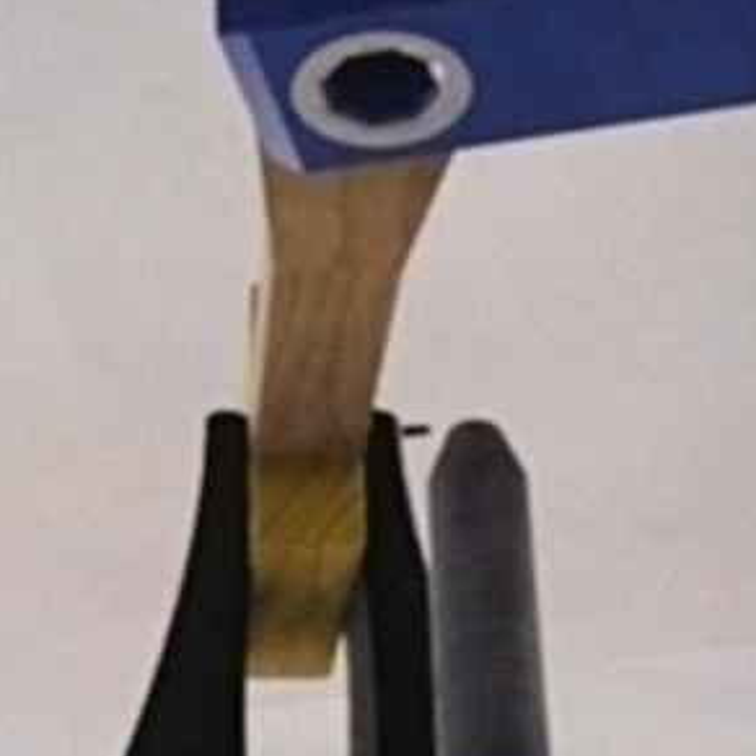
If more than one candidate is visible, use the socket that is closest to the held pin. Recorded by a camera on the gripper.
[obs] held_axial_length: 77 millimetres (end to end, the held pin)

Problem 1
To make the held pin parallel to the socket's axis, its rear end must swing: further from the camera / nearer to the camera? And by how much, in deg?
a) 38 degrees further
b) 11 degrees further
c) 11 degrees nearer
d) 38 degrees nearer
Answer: b

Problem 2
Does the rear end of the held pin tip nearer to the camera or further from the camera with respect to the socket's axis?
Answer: nearer

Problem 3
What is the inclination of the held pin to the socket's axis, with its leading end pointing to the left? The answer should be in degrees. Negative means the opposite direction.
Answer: -1

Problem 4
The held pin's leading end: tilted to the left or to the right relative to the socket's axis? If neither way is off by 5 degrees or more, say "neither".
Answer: neither

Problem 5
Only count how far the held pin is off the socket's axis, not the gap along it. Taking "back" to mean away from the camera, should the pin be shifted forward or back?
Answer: forward

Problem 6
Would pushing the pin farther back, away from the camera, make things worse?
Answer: Yes
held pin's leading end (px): (474,433)
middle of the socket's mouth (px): (381,90)
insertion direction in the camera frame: [-0.07, -0.92, 0.40]
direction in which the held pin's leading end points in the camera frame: [-0.04, -0.82, 0.57]
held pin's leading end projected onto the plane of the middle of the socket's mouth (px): (446,113)
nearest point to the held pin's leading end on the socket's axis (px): (404,417)
